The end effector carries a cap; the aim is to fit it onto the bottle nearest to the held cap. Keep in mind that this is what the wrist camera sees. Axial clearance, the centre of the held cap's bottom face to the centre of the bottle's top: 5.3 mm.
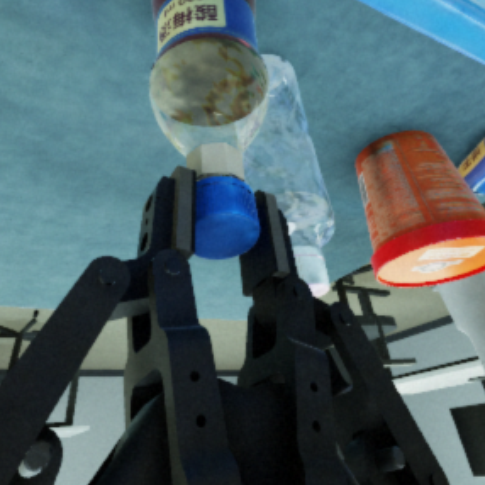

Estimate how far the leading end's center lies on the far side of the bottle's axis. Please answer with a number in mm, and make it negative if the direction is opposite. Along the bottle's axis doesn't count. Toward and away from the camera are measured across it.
2.1
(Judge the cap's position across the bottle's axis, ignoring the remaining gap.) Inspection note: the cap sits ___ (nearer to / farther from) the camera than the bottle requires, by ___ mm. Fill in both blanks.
Farther from, 2.1 mm
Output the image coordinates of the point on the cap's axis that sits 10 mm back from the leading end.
(219, 221)
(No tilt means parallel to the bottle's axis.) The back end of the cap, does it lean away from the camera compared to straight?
No
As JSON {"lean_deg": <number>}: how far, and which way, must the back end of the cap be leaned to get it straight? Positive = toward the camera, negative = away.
{"lean_deg": -11}
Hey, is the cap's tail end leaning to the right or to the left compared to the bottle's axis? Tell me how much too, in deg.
2° right
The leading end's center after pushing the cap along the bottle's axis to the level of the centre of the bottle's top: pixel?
(216, 191)
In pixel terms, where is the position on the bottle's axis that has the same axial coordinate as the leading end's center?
(217, 199)
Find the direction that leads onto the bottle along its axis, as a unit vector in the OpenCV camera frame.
[-0.08, -0.78, 0.62]
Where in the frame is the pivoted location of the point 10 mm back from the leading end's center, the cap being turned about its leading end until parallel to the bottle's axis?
(218, 224)
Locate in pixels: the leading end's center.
(217, 202)
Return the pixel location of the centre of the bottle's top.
(216, 188)
